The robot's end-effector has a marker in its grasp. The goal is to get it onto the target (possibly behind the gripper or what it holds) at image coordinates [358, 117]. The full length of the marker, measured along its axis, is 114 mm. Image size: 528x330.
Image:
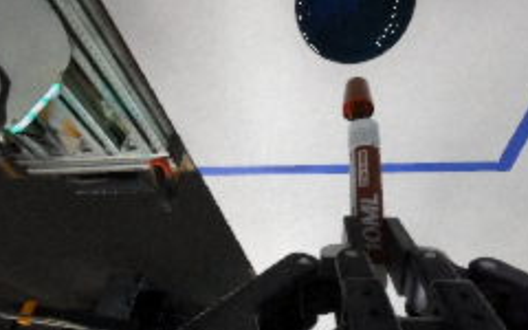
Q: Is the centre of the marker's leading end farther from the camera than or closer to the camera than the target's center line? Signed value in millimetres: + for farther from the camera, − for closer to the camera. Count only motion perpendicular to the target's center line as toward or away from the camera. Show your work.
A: Leading end at (363, 126), target at (358, 117)
Gap along the axis ≈ 6.0 mm
Pushed straight on, it lands at (362, 119)
Its miss has a component of 3.3 px farther from the camera
Scale that way ≈ 1.3 px/mm
Offset = 3.3 / 1.3 = 2.5 mm
Answer: 2.5

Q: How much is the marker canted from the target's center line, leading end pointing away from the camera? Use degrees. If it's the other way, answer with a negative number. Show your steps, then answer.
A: Leading end at (363, 126)
50 mm back along its center line: (366, 207)
If it were straight, that would be at (367, 197)
The difference has a component of 13.2 px farther from the camera
At about 1.08 px/mm, that's 13.2 / 1.08 = 12.2 mm
Its rear end leans asin(12.2 / 50) = 14° that way, so its leading end points closer to the camera
Answer: -14

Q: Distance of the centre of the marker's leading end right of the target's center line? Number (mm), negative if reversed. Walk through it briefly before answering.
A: Leading end at (363, 126), target at (358, 117)
Gap along the axis ≈ 6.0 mm
Pushed straight on, it lands at (362, 119)
Its miss has a component of 4.6 px right
Scale that way ≈ 1.73 px/mm
Offset = 4.6 / 1.73 = 2.7 mm
Answer: 2.7

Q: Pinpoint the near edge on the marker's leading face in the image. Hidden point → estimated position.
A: (362, 118)

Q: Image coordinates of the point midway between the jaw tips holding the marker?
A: (368, 234)

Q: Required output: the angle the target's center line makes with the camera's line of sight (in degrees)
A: 42°

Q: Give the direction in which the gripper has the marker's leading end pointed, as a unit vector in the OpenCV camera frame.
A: [0.03, -0.94, 0.33]
